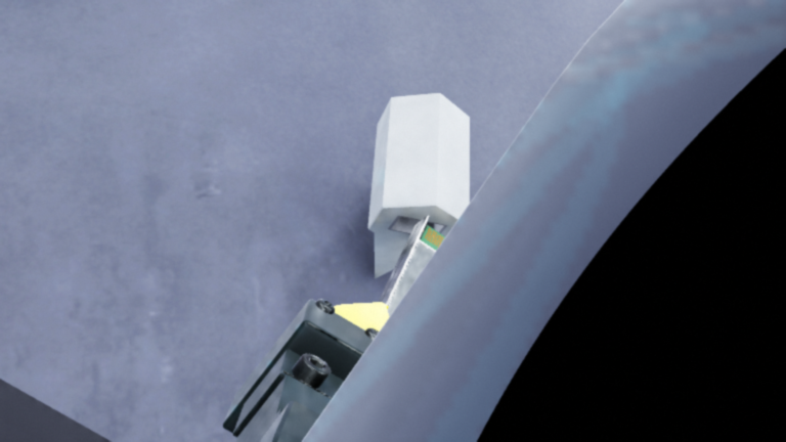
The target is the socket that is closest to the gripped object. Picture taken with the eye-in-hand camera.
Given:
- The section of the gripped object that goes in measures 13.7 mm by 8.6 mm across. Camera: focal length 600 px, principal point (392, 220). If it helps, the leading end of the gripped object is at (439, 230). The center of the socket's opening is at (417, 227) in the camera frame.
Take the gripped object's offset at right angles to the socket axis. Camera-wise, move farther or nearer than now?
Farther
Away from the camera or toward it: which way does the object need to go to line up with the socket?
away
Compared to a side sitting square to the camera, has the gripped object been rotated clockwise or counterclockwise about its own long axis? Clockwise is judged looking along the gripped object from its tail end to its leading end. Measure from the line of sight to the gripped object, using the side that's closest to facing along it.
clockwise
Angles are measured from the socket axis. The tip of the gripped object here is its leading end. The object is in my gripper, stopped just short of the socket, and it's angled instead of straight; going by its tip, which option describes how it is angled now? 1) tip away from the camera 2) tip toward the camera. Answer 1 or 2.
1
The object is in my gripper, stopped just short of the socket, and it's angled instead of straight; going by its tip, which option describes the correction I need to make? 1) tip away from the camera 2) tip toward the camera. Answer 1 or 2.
2
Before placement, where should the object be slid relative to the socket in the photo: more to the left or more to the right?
It should be slid more to the left.
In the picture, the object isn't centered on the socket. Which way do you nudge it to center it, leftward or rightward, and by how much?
Leftward, 7.0 mm
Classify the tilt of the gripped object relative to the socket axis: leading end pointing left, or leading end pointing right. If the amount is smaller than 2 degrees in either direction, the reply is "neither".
right
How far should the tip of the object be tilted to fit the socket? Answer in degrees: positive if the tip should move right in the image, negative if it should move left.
-18°
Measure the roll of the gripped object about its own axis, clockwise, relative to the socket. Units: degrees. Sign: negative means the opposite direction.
7
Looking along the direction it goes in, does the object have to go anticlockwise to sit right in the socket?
Yes
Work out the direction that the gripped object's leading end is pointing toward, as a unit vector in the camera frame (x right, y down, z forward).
[0.38, -0.75, 0.55]
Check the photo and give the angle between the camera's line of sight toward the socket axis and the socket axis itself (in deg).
64 degrees
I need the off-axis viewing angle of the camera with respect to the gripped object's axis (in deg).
56 degrees
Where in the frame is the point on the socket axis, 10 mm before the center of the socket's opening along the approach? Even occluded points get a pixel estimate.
(416, 256)
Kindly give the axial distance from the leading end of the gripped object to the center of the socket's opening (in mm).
3.3 mm
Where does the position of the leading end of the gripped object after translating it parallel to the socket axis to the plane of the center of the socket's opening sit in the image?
(440, 220)
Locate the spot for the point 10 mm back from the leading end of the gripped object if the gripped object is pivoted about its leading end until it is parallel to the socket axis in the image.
(438, 259)
